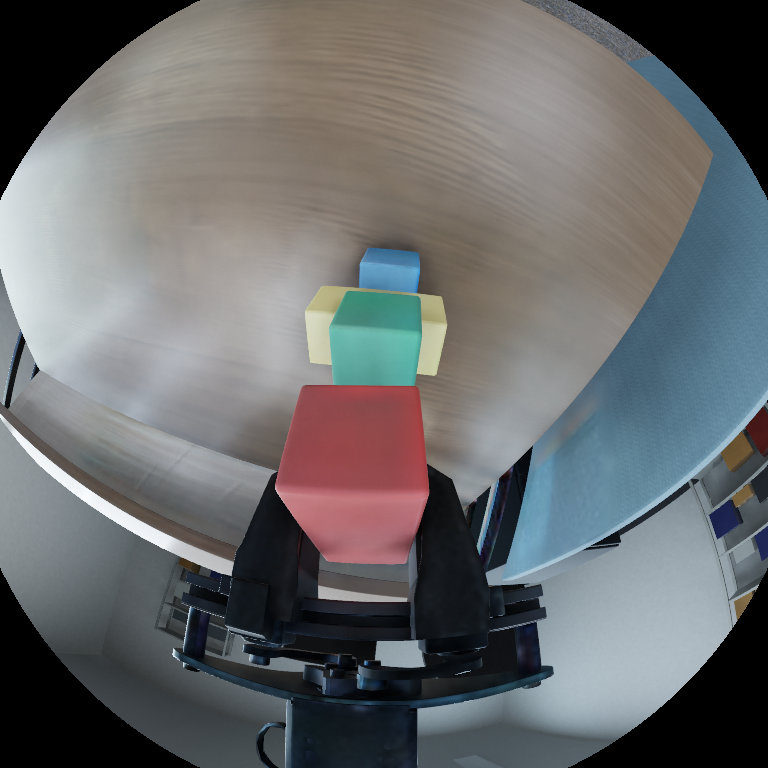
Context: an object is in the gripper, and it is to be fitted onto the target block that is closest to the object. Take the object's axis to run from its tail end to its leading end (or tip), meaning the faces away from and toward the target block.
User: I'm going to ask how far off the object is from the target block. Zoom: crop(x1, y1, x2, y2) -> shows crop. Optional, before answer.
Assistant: crop(180, 240, 560, 620)
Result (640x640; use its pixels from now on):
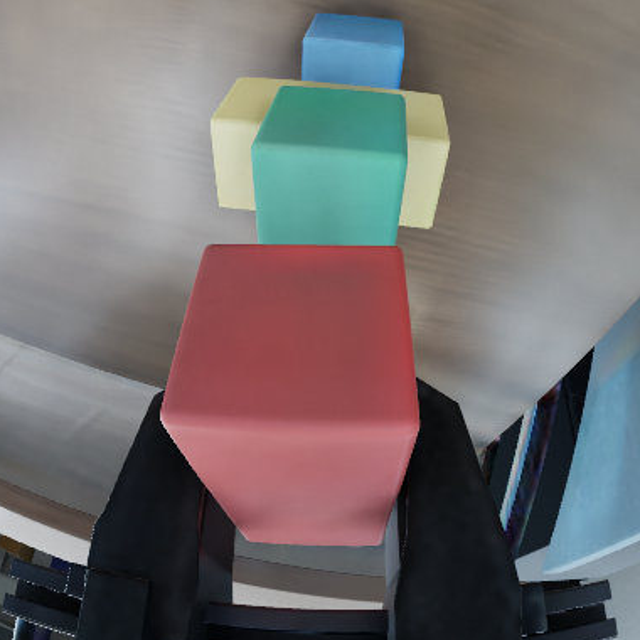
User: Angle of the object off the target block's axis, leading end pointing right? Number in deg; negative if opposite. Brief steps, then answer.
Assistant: Leading end at (311, 358)
20 mm back along its center line: (306, 455)
If it were straight, that would be at (296, 454)
The difference has a component of 9.6 px right
At about 5.98 px/mm, that's 9.6 / 5.98 = 1.6 mm
Its tail end leans asin(1.6 / 20) = 5° that way, so its leading end points left
Answer: -5
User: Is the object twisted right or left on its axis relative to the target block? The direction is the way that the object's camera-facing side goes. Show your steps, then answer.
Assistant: Across its leading end, its midline runs from (235, 356) to (388, 359)
Matched to the target block, that would run from (235, 354) to (388, 361)
So it's rolled about 3° left
Answer: left
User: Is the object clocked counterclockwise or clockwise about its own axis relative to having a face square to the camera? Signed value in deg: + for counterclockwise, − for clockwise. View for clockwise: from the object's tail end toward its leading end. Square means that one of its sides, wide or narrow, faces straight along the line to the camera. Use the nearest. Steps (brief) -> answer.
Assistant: Across its leading end, its midline runs from (235, 356) to (388, 359)
Square to the camera, that would run from (235, 353) to (388, 362)
So it's rolled about 5° counterclockwise
Answer: 5
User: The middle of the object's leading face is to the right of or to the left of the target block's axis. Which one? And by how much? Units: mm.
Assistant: right, 0.4 mm
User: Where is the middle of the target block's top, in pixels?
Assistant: (324, 269)
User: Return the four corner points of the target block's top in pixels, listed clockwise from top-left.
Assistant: (247, 144), (410, 158), (378, 354), (266, 343)
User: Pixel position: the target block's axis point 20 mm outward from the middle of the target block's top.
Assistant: (312, 340)
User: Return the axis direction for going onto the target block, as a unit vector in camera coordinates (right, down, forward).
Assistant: [0.09, -0.66, 0.74]
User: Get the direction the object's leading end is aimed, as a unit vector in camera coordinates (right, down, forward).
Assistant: [0.01, -0.68, 0.73]
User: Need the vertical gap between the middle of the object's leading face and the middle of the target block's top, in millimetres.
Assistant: 24.4 mm
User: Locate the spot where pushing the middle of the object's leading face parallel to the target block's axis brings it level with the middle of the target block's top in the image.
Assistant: (325, 269)
